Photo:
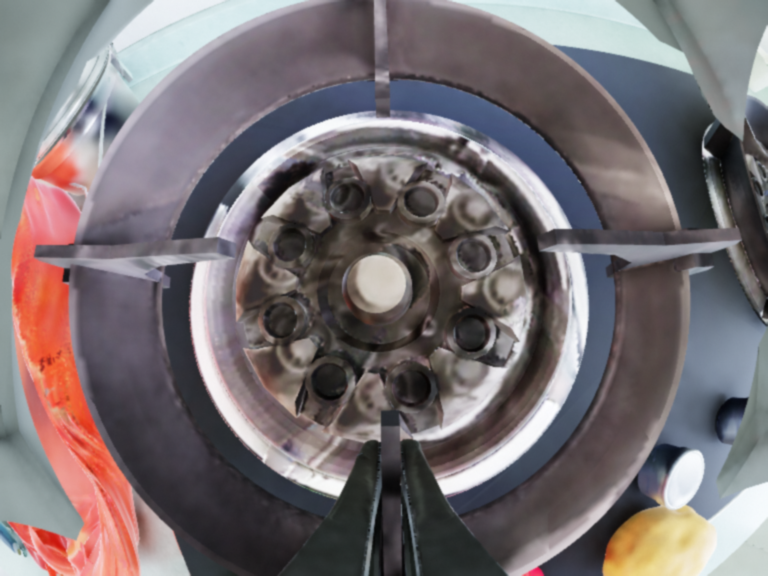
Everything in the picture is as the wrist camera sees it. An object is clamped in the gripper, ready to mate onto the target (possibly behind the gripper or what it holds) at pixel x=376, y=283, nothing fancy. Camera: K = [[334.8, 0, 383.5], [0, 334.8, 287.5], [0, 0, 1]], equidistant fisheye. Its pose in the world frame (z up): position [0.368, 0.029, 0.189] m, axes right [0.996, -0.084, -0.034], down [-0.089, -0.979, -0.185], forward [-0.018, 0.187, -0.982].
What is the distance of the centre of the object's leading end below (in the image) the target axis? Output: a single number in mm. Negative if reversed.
-0.4
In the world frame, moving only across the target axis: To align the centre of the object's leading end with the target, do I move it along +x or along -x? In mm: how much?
-x, 5.4 mm
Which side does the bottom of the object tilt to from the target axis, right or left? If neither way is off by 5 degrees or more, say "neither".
neither
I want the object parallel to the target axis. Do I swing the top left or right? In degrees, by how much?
left, 1 degree
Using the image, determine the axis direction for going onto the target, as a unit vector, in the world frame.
[0.00, 0.00, -1.00]
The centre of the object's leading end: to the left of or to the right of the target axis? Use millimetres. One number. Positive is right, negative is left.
5.4
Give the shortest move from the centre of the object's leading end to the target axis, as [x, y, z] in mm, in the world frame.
[-5.4, 0.1, 0.0]
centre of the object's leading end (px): (387, 277)
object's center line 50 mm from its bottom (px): (385, 234)
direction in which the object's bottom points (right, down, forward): [0.02, 0.19, 0.98]
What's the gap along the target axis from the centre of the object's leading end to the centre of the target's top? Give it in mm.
Unclear when looking along the axis: probably 9 to 25 mm. A side view would settle it.
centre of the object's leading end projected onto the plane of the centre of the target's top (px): (388, 282)
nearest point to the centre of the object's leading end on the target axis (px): (374, 278)
